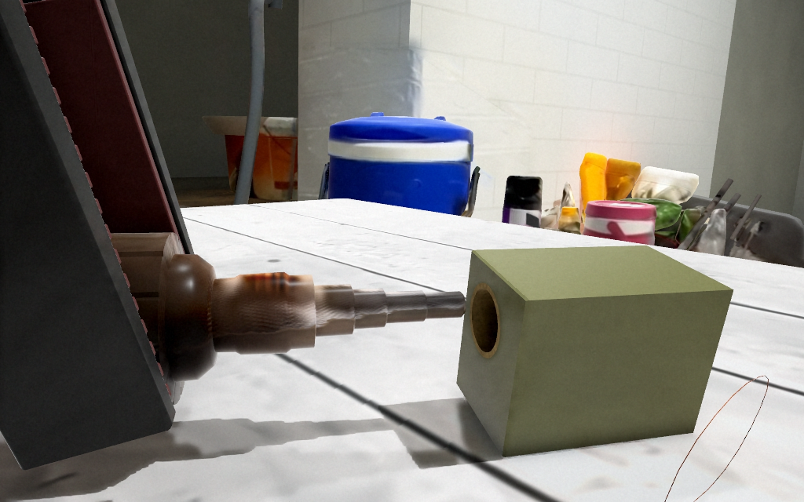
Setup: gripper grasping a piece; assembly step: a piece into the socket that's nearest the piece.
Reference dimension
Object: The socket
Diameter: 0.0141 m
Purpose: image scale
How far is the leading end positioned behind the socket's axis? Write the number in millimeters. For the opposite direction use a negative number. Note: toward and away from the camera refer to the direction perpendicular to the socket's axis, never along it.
0
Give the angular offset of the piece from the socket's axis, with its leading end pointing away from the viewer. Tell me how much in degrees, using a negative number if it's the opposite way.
-4
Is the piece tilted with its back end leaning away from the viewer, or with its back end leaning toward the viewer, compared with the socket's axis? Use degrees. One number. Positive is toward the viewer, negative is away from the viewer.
-4
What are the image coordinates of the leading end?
[462, 304]
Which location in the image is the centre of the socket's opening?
[484, 320]
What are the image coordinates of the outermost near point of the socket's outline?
[497, 319]
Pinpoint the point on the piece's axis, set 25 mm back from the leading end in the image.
[349, 309]
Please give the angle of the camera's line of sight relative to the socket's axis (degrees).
67 degrees
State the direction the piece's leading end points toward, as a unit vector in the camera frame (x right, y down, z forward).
[0.98, -0.03, 0.21]
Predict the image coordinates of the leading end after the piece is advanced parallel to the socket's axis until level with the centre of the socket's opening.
[482, 303]
